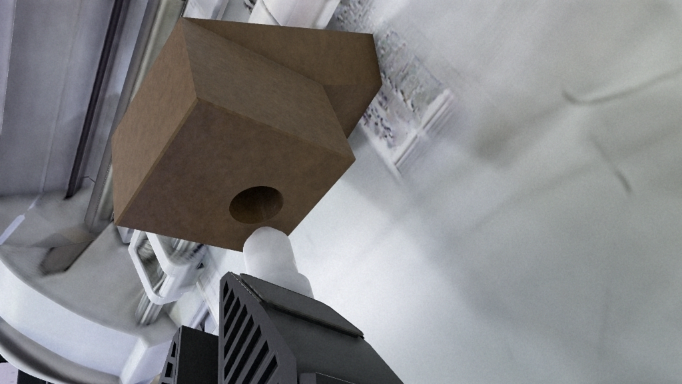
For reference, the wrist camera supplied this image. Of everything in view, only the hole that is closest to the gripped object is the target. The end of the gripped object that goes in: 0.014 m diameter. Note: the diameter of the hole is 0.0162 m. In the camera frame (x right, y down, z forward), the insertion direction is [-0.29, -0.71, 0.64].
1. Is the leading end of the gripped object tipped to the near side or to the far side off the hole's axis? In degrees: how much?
Far side, 1.4°

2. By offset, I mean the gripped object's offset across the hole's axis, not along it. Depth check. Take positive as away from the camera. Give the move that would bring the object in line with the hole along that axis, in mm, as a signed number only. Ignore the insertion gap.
-7

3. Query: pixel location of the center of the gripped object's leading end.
(263, 233)

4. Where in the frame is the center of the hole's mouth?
(256, 205)

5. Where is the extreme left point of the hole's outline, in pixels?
(229, 212)

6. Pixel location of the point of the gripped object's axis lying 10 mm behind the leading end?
(269, 259)

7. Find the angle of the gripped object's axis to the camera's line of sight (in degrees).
50.2°

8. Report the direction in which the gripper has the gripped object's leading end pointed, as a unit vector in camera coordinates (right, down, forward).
[-0.26, -0.70, 0.66]

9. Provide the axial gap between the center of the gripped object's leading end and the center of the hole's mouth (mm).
5 mm

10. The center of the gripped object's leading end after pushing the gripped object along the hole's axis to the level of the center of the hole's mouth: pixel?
(260, 219)

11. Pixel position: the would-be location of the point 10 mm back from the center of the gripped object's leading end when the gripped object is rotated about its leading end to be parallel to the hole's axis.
(270, 259)
